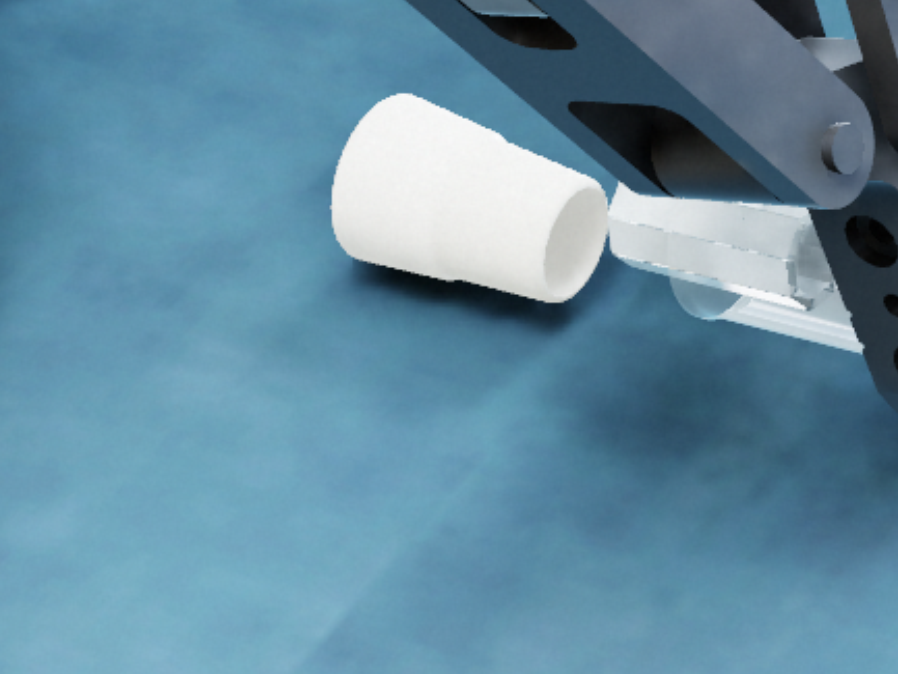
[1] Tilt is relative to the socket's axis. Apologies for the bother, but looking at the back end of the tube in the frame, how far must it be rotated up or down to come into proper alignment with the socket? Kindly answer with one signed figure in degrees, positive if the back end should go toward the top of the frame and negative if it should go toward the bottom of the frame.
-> -4.2°

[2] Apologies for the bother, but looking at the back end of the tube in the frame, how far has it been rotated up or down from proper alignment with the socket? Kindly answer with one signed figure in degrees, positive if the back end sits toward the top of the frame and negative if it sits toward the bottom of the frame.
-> +4.2°

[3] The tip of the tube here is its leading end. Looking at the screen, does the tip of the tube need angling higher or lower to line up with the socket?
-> Higher

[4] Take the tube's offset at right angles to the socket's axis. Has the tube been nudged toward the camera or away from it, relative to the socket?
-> Away from it

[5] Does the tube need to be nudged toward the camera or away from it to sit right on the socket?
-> Toward it

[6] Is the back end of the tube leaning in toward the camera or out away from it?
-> toward

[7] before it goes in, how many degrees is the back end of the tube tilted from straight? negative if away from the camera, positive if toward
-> +7.0°

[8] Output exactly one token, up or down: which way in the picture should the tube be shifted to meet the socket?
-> down

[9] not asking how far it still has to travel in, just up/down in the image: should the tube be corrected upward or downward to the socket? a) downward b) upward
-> a

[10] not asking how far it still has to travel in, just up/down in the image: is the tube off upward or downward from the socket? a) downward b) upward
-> b
